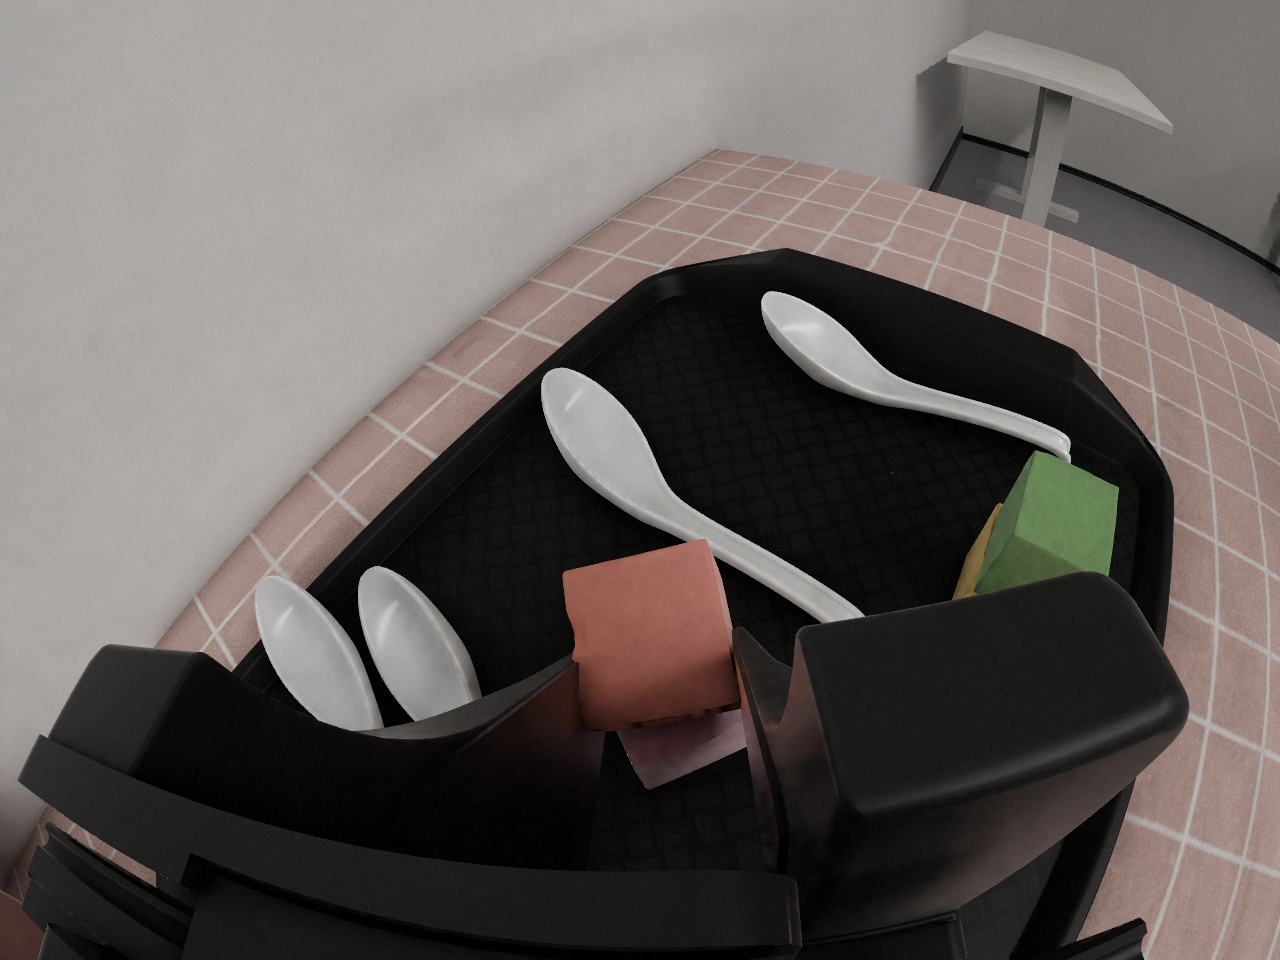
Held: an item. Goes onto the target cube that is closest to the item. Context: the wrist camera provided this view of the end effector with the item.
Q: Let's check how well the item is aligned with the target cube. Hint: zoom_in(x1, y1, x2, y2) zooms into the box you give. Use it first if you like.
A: zoom_in(530, 500, 870, 840)
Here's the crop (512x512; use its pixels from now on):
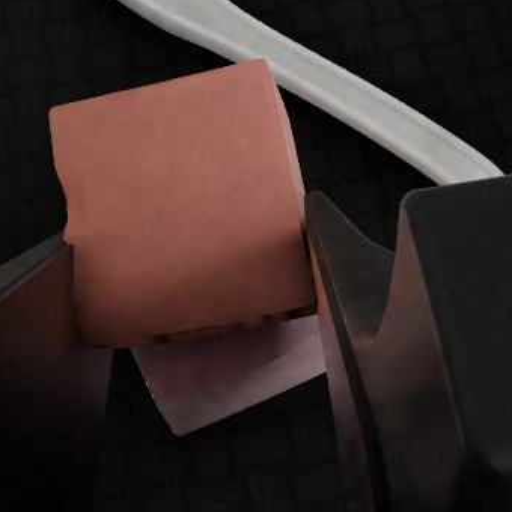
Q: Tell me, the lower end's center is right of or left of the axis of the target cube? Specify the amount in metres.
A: right, 0.0036 m
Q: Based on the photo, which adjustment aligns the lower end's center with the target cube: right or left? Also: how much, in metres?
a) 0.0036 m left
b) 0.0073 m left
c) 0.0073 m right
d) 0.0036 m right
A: a
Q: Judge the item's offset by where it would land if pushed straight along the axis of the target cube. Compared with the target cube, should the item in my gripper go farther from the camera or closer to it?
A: It should go closer to the camera.
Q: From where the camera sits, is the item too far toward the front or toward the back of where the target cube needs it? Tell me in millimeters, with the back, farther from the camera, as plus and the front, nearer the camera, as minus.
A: +8.3 mm
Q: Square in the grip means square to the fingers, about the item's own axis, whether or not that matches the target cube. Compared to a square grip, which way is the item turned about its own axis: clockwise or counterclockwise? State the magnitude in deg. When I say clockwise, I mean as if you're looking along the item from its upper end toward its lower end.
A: counterclockwise, 6°
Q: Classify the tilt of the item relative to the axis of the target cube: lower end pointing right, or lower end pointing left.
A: right
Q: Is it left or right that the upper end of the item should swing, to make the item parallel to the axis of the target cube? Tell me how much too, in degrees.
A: right, 9°
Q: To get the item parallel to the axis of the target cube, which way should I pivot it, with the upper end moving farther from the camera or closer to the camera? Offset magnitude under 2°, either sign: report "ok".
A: farther
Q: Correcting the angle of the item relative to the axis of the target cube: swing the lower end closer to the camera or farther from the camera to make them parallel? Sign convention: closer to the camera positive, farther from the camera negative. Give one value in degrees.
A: 12
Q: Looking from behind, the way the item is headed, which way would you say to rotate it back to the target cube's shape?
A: Counterclockwise.
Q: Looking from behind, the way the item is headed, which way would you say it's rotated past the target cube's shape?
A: Clockwise.
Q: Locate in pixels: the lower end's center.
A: (214, 230)
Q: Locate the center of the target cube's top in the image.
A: (208, 289)
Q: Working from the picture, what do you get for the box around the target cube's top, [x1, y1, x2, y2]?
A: [85, 173, 340, 414]
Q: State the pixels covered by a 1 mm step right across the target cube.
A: 5.7
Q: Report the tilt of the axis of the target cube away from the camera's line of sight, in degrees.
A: 18°
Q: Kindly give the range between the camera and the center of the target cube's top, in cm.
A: 15.4 cm
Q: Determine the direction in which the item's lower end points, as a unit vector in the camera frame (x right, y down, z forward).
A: [0.24, 0.41, 0.88]
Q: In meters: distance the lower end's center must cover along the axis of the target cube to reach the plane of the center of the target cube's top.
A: 0.0067 m
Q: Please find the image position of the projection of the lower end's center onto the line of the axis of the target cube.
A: (205, 278)
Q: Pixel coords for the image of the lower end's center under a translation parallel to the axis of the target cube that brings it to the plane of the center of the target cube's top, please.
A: (217, 243)
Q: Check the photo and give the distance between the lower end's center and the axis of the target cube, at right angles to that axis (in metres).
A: 0.0090 m
